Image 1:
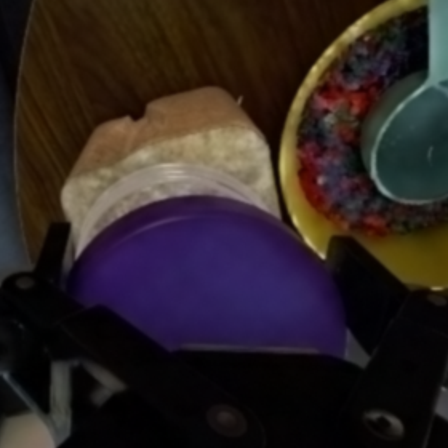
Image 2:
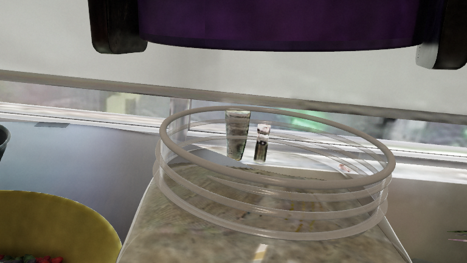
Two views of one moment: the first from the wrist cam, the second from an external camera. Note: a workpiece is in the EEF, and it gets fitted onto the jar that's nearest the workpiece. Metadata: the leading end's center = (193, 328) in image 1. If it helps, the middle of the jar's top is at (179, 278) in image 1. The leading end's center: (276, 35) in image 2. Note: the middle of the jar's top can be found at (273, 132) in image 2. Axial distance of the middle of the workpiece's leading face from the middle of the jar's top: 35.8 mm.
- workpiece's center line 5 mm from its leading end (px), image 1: (196, 337)
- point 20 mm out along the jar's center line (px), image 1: (181, 306)
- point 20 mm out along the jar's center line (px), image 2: (280, 80)
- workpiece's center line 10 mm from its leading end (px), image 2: (277, 5)
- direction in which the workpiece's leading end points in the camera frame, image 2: [0.00, 0.94, 0.35]
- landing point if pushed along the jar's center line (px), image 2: (263, 131)
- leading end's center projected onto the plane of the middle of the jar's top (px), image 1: (188, 275)

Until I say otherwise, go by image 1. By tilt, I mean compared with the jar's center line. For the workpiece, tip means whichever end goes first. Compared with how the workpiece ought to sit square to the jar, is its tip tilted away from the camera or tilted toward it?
Away from the camera

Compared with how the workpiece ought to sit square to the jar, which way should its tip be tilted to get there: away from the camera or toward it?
Toward it

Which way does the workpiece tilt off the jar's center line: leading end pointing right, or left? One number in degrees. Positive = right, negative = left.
-5

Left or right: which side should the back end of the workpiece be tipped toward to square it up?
Left

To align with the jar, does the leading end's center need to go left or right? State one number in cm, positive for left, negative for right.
0.38

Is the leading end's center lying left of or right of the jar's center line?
right

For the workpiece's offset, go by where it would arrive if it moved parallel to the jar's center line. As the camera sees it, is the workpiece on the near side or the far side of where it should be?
the near side

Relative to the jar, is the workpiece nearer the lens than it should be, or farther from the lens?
Nearer
